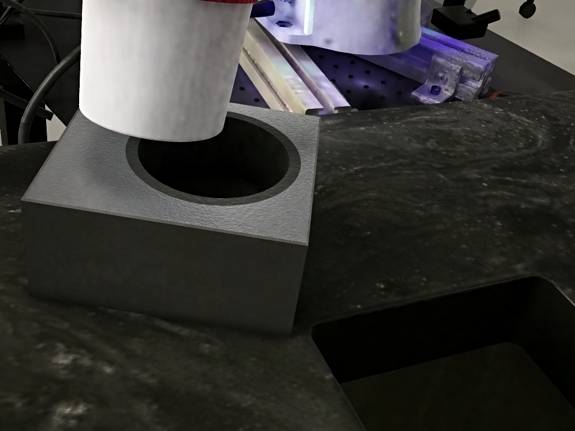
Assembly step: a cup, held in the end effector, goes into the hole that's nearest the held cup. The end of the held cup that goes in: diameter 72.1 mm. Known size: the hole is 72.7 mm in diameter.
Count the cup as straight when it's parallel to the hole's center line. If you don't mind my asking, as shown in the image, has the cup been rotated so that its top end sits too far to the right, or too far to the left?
Its top end sits 5° too far to the right.

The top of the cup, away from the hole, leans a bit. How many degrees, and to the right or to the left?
5° to the right

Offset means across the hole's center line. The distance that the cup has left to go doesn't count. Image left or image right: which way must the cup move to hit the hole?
Image right

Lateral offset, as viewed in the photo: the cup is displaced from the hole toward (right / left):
Left

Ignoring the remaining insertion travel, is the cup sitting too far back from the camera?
Yes.

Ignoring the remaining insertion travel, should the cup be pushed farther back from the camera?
No.

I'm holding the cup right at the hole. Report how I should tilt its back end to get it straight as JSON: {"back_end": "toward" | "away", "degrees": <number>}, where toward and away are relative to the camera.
{"back_end": "toward", "degrees": 13}

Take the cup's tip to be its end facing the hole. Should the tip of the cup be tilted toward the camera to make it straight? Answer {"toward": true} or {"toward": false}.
{"toward": false}

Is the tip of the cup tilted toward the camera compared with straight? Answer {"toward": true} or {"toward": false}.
{"toward": true}
